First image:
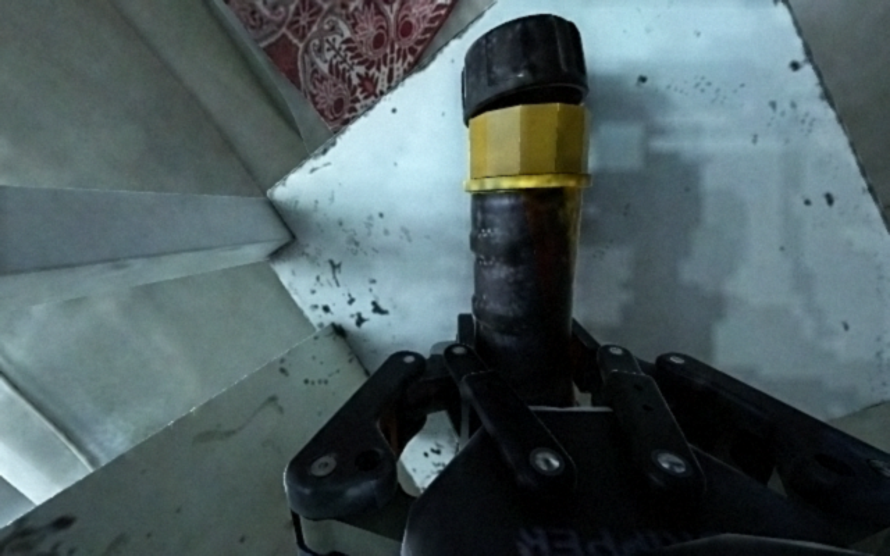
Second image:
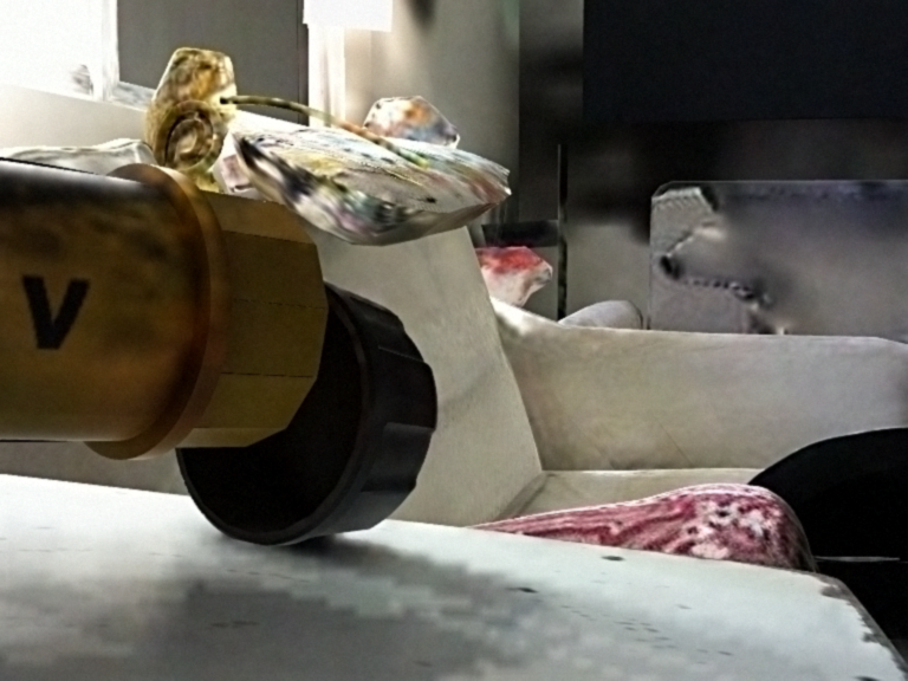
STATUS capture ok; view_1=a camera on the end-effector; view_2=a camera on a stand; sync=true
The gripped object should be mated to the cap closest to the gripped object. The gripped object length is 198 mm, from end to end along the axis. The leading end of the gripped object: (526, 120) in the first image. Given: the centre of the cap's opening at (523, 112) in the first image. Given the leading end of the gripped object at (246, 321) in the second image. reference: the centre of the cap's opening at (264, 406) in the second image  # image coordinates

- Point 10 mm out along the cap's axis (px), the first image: (526, 136)
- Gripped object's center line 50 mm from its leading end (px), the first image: (523, 247)
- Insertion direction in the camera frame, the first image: [-0.15, -0.98, -0.13]
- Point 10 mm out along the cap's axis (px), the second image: (226, 401)
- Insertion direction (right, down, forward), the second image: [0.57, 0.14, 0.81]
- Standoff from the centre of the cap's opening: 7.7 mm
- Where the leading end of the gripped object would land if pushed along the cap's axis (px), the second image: (275, 327)
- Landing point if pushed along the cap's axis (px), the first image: (524, 99)
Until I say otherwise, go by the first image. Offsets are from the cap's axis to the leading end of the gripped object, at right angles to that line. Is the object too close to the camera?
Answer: Yes.
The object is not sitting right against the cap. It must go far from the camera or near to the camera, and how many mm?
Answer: Far from the camera, by 15.1 mm.
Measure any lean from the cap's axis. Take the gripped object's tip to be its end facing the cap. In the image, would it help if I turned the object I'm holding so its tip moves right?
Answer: No
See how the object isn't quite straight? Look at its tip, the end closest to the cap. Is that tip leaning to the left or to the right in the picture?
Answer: Right
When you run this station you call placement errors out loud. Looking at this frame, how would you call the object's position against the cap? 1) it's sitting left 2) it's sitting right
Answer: 2
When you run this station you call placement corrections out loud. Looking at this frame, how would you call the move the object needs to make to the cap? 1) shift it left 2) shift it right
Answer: 1
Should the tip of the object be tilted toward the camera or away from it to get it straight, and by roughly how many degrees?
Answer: Away from the camera, 4.7°
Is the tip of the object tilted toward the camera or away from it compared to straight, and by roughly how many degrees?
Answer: Toward the camera, 4.7°
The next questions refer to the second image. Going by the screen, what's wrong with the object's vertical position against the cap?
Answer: It's high
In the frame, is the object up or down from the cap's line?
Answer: It's up from the line in the frame.
